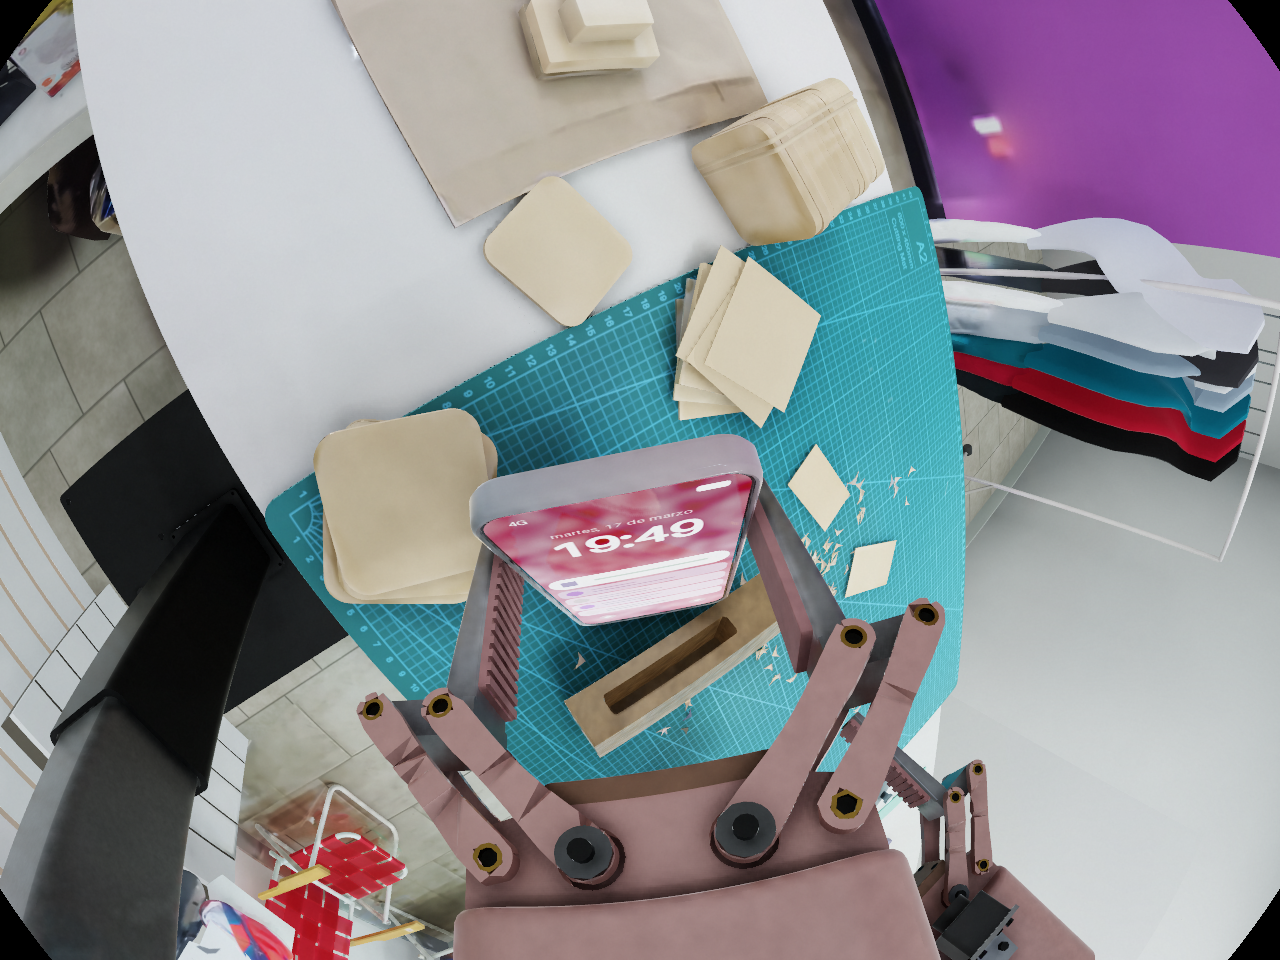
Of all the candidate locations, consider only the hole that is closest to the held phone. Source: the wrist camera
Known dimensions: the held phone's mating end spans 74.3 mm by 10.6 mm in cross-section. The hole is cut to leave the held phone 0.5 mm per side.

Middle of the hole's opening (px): (672, 664)
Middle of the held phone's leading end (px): (652, 605)
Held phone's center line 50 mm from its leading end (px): (644, 581)
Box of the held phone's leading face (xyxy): [589, 583, 716, 626]
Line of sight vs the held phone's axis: 12°
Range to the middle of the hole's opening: 26.0 cm
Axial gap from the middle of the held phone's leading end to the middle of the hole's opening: 7.5 mm
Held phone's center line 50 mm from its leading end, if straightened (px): (656, 559)
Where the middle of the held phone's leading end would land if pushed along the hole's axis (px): (651, 611)
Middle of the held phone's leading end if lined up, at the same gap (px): (673, 659)
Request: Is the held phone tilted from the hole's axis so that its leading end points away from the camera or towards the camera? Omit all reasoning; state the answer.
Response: Away
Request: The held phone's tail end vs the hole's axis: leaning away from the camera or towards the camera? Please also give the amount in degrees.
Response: Towards, 12°
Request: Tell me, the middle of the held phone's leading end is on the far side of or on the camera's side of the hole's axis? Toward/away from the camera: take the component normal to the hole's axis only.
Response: Far side
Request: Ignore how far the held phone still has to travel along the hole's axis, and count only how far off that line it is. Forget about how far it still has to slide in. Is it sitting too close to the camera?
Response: No
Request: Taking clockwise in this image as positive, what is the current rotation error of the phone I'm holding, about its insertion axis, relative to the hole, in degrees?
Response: +25°
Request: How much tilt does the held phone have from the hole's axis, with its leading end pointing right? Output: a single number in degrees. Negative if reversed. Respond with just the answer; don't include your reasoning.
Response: 4
